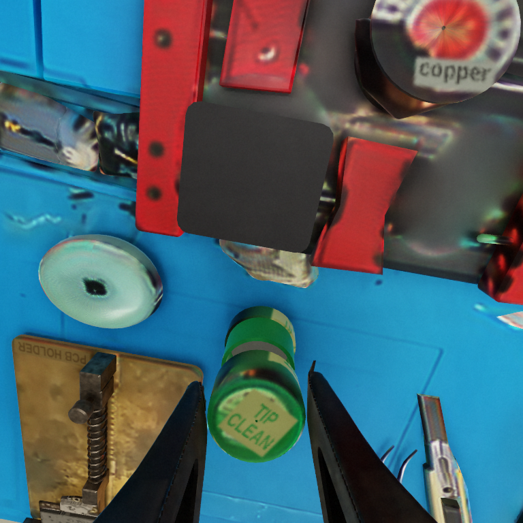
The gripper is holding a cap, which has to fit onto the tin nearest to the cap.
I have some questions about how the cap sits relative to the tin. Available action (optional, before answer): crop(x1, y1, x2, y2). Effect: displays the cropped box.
crop(170, 330, 340, 500)
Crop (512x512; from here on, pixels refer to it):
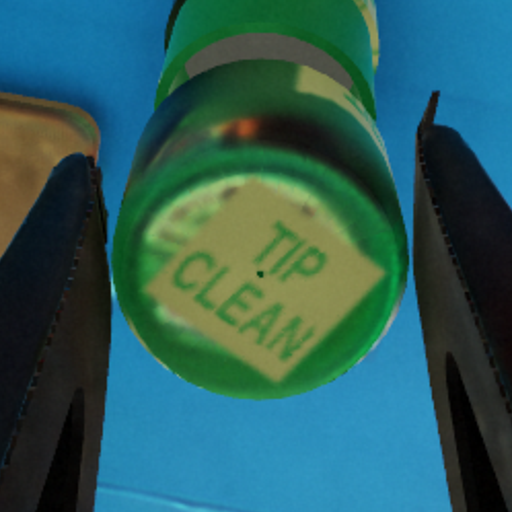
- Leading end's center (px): x=260, y=183
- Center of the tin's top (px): x=264, y=118
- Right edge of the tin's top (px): x=376, y=129
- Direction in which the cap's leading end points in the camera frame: [-0.02, -0.11, 0.99]
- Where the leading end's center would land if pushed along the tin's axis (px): x=263, y=154
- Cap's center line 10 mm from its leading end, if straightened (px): x=254, y=251
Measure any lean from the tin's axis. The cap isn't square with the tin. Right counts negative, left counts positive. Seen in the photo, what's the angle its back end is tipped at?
-3°
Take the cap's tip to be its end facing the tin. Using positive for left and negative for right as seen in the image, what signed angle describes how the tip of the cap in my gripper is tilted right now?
3°
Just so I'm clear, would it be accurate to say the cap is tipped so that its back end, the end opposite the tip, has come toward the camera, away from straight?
Yes
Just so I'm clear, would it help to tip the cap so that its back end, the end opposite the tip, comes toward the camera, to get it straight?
No
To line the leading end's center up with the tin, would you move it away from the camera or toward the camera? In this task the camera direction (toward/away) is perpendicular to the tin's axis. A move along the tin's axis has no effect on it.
Toward
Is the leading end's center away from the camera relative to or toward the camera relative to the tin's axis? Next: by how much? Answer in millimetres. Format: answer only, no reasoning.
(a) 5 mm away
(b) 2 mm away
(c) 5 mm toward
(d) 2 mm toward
a
